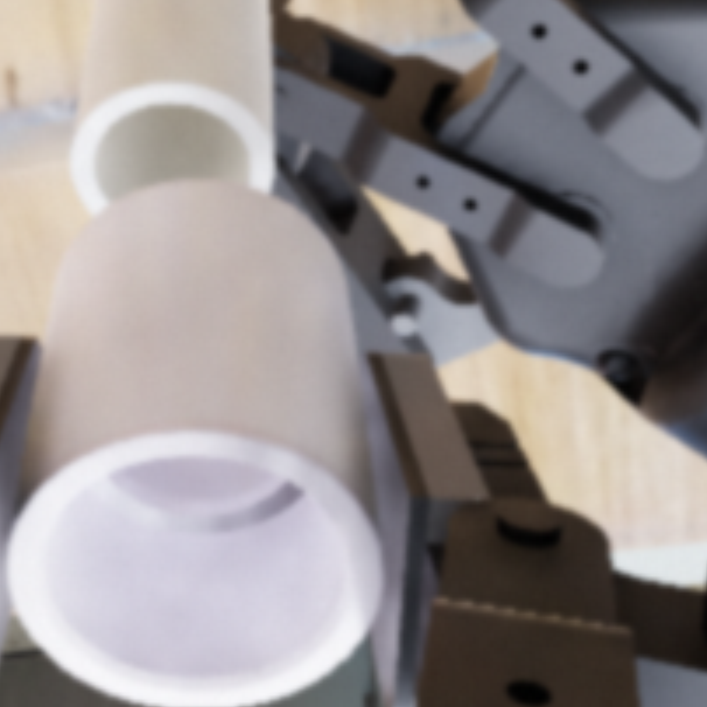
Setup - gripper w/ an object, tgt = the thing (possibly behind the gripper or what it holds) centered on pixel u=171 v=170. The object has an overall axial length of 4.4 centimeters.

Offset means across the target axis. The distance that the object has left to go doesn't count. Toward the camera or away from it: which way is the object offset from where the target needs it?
Toward
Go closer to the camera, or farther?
Farther.
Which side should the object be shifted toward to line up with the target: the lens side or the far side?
the far side
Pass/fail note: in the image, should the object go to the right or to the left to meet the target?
To the left
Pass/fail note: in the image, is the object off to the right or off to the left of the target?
Off to the right
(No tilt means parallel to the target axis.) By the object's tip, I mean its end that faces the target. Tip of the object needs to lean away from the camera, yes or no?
No
